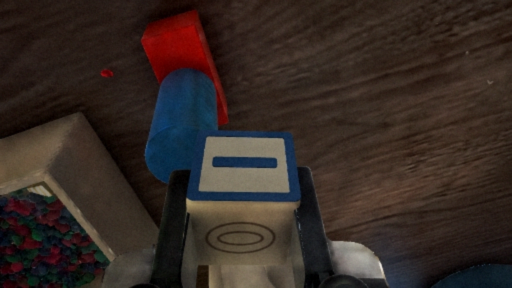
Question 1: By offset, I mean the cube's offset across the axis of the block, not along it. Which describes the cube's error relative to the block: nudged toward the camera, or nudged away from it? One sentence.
It's nudged toward the camera.

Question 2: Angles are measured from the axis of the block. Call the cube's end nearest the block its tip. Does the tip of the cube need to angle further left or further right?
Further left

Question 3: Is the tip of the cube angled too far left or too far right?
Too far right

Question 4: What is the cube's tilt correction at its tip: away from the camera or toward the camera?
The tip needs 7° away from the camera.

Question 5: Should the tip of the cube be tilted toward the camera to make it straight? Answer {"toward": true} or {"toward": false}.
{"toward": false}

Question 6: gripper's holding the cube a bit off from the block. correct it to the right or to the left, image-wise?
to the left

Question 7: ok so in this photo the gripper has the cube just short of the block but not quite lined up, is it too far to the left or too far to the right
too far to the right

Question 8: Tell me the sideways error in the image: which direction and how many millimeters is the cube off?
Right, 21.7 mm

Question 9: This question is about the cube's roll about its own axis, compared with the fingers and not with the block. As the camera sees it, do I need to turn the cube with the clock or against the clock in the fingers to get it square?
against
